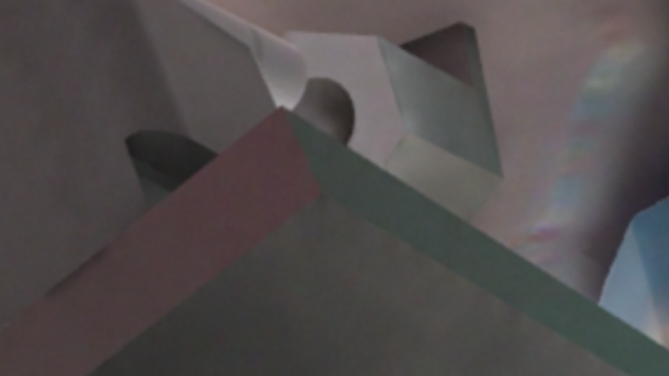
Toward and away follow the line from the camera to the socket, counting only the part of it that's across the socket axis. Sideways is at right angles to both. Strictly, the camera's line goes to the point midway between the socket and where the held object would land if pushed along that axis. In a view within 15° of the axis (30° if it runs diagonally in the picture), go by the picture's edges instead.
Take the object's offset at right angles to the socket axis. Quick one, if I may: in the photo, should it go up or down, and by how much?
Down, 3.2 mm

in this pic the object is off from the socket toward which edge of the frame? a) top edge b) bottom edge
a

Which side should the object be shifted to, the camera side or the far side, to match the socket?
The far side, 7.6 mm.

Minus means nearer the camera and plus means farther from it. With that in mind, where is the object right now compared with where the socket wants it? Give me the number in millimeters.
-7.6 mm
